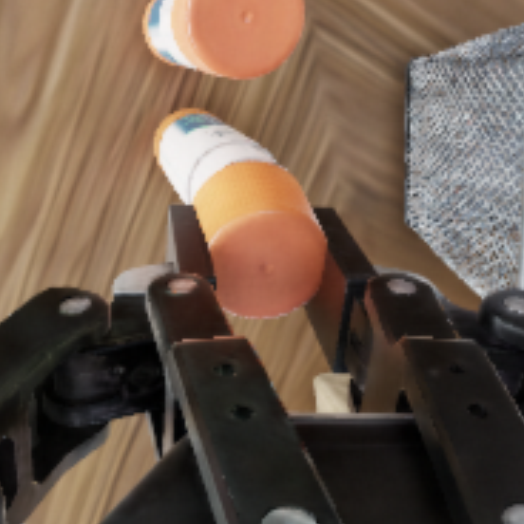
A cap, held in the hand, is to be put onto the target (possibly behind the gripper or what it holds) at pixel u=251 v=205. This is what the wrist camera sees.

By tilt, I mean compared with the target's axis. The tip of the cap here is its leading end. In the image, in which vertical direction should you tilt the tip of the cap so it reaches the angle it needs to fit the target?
Down
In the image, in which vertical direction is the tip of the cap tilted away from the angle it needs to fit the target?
Up
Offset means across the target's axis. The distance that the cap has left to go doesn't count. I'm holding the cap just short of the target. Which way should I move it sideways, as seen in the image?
Right.
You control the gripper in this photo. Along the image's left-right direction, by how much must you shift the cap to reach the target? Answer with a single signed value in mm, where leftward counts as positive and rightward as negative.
-2.2 mm
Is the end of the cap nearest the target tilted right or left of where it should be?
right
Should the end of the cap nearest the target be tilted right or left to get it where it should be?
left
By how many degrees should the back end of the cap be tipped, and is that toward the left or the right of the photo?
3°, toward the right.
